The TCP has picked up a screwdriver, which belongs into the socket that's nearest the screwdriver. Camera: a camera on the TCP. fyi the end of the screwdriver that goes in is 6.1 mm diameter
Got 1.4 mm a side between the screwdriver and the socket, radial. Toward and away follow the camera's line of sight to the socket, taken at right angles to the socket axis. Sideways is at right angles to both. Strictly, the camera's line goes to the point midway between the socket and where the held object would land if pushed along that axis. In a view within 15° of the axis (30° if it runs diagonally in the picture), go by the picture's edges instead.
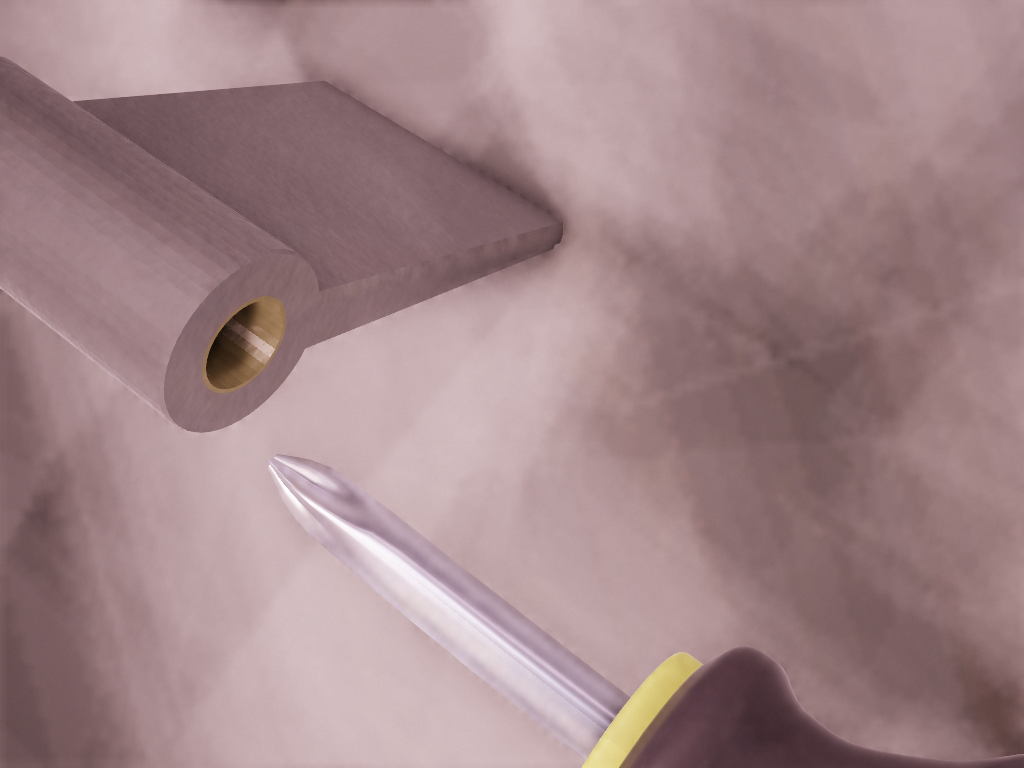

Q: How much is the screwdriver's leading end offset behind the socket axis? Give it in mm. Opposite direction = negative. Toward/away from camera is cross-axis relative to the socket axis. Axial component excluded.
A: 7
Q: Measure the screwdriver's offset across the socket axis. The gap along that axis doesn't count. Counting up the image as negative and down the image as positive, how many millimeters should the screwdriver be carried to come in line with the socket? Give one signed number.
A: -7 mm
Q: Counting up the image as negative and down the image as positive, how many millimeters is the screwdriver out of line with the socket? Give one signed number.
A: +7 mm
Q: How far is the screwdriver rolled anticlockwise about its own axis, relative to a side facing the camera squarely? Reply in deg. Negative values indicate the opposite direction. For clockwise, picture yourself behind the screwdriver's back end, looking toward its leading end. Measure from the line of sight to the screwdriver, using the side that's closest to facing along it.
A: -30
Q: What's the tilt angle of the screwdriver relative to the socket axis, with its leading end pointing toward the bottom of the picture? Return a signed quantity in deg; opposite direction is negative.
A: -1
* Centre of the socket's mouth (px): (245, 345)
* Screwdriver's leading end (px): (273, 461)
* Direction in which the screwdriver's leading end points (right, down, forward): [-0.76, -0.53, 0.37]
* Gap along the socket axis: 5 mm
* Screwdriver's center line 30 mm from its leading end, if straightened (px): (535, 663)
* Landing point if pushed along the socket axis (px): (233, 431)
